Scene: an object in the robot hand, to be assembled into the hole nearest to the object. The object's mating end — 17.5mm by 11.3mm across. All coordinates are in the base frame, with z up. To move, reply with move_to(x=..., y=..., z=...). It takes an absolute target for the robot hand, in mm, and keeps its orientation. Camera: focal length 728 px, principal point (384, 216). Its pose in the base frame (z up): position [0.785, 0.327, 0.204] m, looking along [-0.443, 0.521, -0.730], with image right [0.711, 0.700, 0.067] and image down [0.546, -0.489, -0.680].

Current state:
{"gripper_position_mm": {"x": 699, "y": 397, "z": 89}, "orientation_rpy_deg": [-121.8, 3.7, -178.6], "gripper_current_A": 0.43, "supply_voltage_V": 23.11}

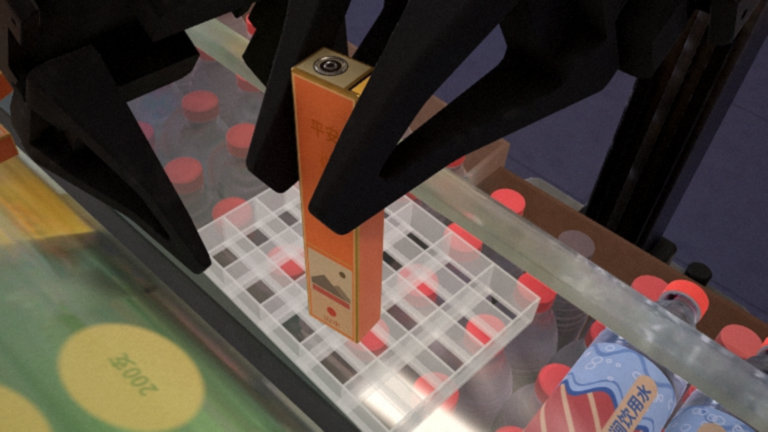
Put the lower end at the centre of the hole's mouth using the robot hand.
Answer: move_to(x=697, y=397, z=69)
